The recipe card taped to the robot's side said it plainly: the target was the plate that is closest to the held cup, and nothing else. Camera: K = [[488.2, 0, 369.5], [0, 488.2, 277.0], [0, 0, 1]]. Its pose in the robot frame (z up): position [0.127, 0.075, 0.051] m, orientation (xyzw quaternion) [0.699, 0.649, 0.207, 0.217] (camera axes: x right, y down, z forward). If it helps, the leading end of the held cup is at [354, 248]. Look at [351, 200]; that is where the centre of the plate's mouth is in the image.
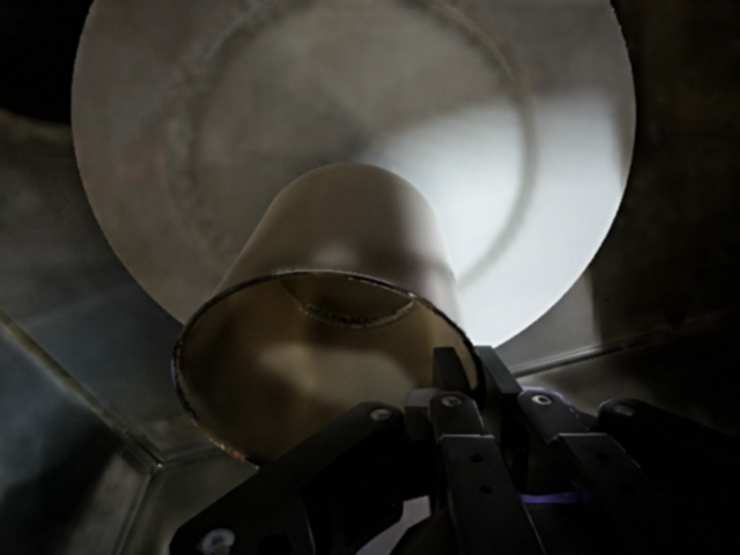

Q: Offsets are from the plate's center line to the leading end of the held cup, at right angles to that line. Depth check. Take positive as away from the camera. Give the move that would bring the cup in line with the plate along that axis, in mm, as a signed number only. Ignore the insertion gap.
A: -21.3

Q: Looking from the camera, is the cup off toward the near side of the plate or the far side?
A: Far side

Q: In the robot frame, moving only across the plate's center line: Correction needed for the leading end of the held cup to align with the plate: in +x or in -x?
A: -x

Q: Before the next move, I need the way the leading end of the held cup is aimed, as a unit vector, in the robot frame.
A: [-0.03, 0.02, -1.00]

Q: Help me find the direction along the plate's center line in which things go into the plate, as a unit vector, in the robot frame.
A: [0.00, 0.00, -1.00]

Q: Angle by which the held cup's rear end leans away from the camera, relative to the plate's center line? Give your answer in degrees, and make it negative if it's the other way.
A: 2

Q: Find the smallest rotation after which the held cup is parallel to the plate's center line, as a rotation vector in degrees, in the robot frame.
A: [-1, -2, 0]
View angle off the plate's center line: 26°
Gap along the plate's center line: 3.5 mm
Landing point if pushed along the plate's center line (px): [354, 244]
